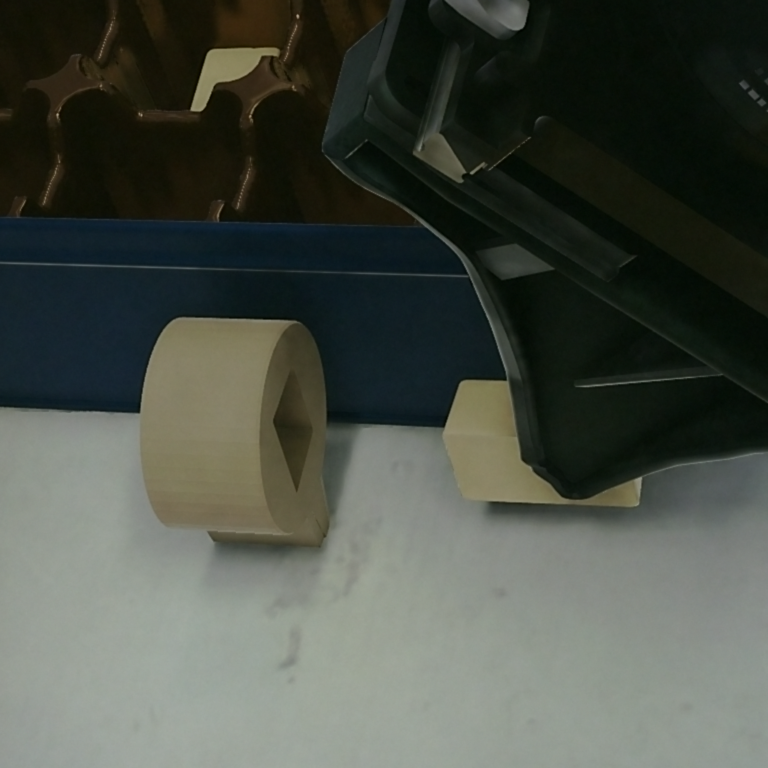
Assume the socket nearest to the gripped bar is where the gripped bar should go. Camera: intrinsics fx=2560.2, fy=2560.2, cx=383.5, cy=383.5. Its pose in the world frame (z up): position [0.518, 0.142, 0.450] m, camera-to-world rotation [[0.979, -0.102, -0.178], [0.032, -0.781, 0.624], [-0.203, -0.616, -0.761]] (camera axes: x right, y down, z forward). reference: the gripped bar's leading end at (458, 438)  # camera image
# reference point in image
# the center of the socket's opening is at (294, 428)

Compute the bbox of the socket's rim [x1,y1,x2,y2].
[273, 366, 311, 489]

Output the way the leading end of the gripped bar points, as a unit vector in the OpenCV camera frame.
[-0.96, -0.02, 0.29]

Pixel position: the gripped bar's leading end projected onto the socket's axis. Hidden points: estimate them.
(445, 434)

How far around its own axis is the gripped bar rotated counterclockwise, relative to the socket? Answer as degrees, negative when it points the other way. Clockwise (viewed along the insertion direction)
1

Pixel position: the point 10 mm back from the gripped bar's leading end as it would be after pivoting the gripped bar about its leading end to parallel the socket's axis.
(507, 440)

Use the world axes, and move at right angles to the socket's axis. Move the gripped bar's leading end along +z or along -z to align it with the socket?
+z

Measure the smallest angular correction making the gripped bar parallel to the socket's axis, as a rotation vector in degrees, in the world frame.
[0, 1, 0]

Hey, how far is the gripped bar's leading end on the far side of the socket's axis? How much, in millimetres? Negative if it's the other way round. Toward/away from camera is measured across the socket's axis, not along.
9.8

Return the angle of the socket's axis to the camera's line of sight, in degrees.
72 degrees

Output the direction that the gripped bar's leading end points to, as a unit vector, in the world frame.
[-0.98, 0.17, -0.02]

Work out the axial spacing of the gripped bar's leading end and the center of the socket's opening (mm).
30.6 mm

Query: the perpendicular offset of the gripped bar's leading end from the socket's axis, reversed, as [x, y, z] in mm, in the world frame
[-0.9, -5.2, 8.3]

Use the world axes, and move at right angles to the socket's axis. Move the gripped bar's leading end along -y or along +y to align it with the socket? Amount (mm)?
-y, 5.2 mm

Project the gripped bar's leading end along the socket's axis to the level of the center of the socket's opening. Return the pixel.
(309, 432)
